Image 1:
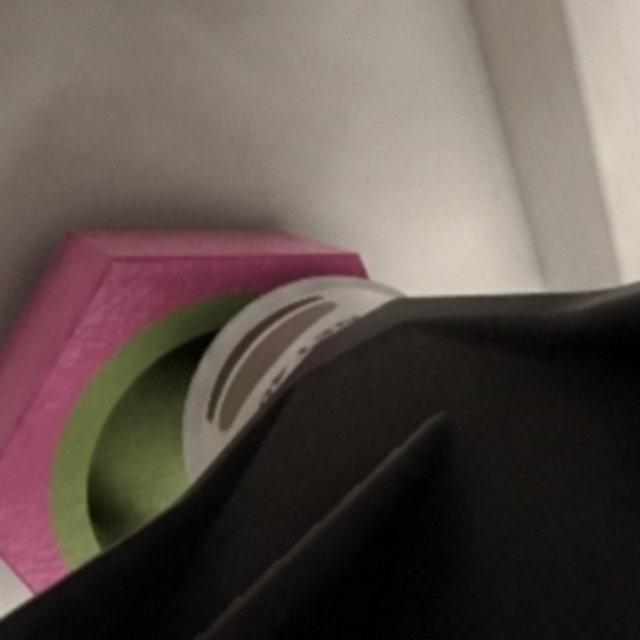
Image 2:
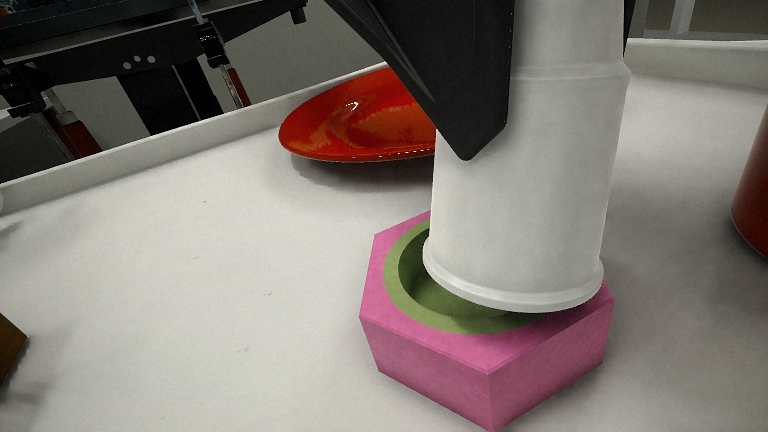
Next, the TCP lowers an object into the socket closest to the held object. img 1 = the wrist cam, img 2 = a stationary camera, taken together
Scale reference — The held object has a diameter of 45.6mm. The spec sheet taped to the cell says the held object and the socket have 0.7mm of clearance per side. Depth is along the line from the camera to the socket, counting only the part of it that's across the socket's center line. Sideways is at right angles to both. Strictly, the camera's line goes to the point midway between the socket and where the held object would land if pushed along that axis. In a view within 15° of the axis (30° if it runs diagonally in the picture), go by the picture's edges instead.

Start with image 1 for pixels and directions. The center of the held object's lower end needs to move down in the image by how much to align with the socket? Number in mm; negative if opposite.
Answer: 14.3
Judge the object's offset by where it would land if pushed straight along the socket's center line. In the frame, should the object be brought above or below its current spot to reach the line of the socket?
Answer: Below
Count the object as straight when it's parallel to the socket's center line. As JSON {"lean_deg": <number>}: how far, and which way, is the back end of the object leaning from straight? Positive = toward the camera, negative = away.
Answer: {"lean_deg": 14}
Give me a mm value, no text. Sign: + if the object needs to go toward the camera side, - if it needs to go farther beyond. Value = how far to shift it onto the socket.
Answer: 2.2
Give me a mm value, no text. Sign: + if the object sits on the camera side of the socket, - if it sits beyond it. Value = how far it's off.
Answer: -2.2
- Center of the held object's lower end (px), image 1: [332, 424]
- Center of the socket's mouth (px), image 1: [239, 468]
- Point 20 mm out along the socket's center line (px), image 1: [298, 526]
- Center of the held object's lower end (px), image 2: [506, 260]
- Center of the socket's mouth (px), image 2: [470, 259]
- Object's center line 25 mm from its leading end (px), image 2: [516, 172]
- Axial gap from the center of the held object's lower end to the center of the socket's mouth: 8.5 mm
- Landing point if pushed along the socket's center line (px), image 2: [507, 282]
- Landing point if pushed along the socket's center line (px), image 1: [305, 406]
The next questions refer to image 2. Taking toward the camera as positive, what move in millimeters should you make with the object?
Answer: -10.5 mm
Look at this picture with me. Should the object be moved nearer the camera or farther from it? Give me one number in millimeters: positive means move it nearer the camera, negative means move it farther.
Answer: -10.5 mm
